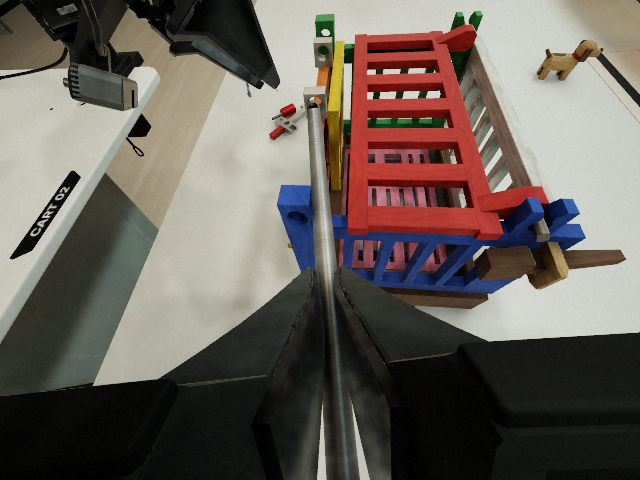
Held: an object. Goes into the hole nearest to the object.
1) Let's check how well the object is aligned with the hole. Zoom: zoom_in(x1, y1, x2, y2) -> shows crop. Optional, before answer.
zoom_in(260, 50, 360, 150)
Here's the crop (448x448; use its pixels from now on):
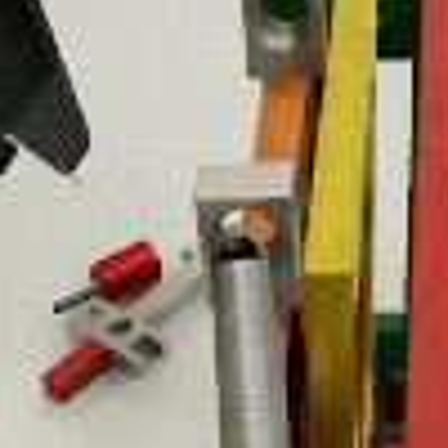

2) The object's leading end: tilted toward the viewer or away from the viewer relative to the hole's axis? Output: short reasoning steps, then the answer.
Leading end at (237, 238)
30 mm back along its center line: (247, 361)
If it were straight, that would be at (213, 381)
The difference has a component of 24.4 px toward the viewer
At about 6.66 px/mm, that's 24.4 / 6.66 = 3.7 mm
Its rear end leans asin(3.7 / 30) = 7° that way, so its leading end points away from the viewer
Final answer: away

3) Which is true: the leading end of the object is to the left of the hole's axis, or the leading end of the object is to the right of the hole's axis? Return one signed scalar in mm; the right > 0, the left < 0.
-1.5

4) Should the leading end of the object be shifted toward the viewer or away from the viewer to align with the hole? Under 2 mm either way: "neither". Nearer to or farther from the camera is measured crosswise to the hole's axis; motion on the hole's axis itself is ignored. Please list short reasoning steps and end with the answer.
Leading end at (237, 238), hole at (246, 244)
Gap along the axis ≈ 4.0 mm
Pushed straight in, it lands at (240, 221)
Its miss has a component of 20.6 px toward the viewer
Scale that way ≈ 6.62 px/mm
Offset = 20.6 / 6.62 = 3.1 mm
Final answer: away

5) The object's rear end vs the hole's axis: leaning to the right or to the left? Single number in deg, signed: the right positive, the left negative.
7

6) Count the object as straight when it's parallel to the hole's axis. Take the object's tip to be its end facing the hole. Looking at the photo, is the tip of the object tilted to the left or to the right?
To the left.

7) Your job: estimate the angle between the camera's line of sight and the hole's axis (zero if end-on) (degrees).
33 degrees

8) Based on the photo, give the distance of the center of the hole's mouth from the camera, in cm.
18.6 cm

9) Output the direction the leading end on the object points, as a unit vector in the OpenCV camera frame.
[-0.06, -0.82, 0.57]

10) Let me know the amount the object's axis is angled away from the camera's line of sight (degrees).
27 degrees
